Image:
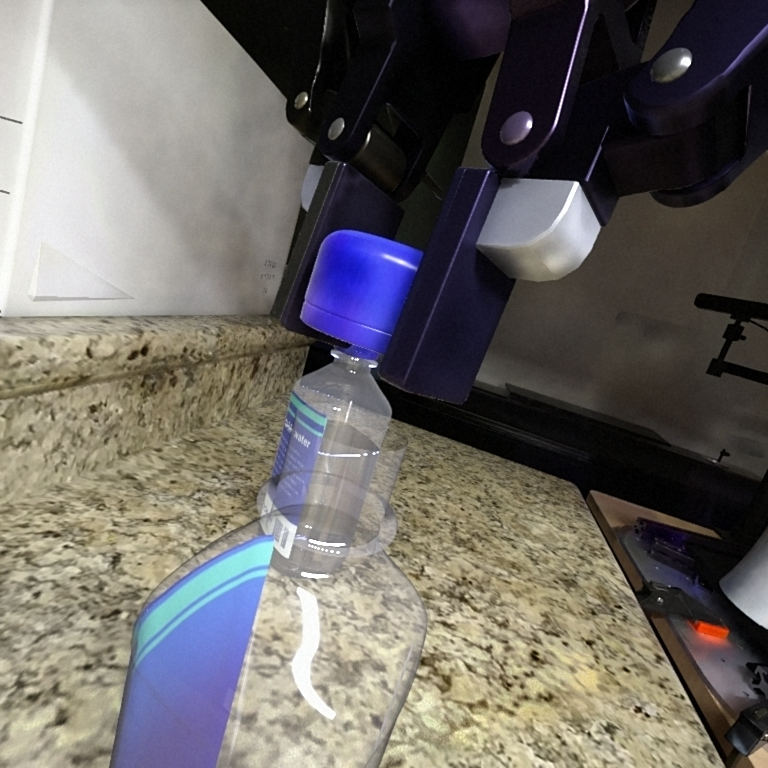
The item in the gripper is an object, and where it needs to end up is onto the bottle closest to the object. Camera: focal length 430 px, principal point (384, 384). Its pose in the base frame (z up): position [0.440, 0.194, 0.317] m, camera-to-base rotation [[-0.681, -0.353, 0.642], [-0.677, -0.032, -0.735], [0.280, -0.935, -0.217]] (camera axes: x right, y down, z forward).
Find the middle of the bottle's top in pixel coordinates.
(331, 499)
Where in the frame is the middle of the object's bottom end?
(370, 340)
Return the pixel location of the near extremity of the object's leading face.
(366, 349)
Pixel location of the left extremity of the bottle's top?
(267, 481)
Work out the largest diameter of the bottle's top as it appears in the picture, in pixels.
132
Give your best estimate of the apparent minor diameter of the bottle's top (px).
66
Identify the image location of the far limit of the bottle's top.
(339, 471)
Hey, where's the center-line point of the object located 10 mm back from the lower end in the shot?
(384, 295)
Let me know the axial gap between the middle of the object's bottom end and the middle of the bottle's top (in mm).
37.5
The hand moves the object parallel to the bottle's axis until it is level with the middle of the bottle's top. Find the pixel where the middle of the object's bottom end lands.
(325, 495)
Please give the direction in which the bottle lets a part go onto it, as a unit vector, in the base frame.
[0.00, 0.00, -1.00]
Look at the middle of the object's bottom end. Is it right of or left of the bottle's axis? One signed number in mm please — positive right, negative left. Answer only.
-1.5
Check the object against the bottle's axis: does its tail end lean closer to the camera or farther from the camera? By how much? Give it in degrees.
1 degree farther
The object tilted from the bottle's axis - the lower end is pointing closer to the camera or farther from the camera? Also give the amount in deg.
1 degree closer
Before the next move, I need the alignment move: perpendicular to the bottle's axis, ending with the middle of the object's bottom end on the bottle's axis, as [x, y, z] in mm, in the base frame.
[-1.9, -0.3, 0.0]
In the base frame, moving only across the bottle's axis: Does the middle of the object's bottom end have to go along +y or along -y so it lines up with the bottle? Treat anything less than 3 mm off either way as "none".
none
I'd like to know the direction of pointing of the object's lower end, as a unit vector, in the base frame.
[0.01, 0.04, -1.00]
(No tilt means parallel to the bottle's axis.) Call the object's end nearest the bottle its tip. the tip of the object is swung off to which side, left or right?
left
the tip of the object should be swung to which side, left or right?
right
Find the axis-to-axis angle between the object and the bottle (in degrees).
2
